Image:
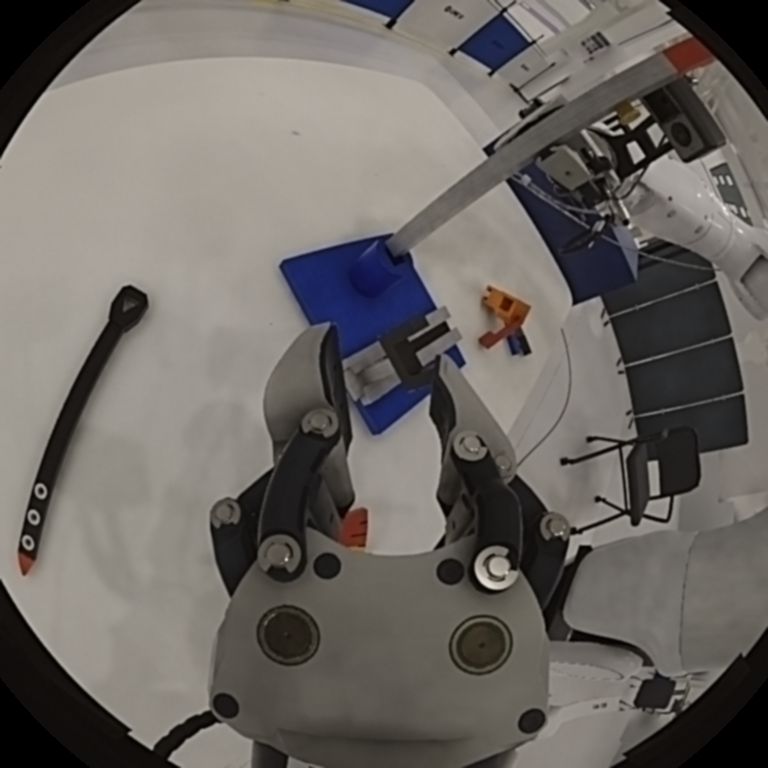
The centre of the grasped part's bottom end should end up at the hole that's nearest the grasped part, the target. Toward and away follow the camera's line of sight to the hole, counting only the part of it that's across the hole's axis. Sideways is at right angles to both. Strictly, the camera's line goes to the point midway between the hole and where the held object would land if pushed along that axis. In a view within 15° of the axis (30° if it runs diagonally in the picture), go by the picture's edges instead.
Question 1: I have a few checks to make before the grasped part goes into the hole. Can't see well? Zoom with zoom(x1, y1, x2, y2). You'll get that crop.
zoom(360, 200, 460, 300)
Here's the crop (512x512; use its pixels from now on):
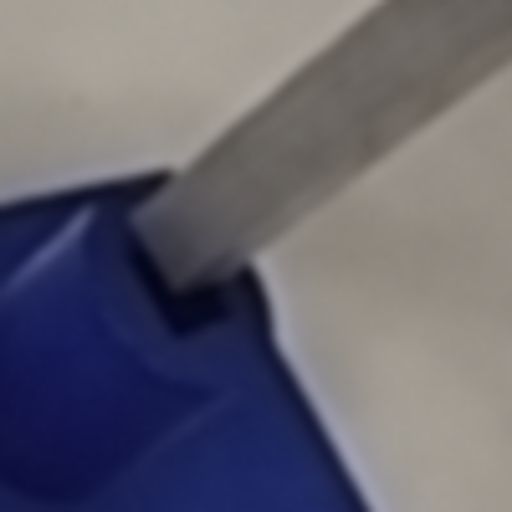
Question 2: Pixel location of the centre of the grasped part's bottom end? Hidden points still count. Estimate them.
(178, 248)
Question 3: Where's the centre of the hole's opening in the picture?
(183, 285)
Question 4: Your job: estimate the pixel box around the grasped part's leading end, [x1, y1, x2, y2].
[125, 203, 229, 294]
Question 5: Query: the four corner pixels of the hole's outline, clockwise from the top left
(125, 251), (190, 235), (239, 318), (175, 338)
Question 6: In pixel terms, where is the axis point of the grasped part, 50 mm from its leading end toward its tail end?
(409, 60)
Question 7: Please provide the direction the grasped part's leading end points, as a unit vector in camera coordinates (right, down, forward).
[-0.59, 0.25, 0.77]
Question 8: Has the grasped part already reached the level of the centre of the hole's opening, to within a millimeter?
Yes
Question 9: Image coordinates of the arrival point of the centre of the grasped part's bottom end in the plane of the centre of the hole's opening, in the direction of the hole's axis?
(174, 251)
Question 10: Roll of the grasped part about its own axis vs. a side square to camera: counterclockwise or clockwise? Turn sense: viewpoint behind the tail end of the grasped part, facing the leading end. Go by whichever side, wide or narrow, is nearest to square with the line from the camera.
Clockwise
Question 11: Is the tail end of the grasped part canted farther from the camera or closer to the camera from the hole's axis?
Farther
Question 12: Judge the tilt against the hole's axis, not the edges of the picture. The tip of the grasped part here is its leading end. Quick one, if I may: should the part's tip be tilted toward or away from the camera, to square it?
Away
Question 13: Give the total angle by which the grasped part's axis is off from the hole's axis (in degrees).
1.9°
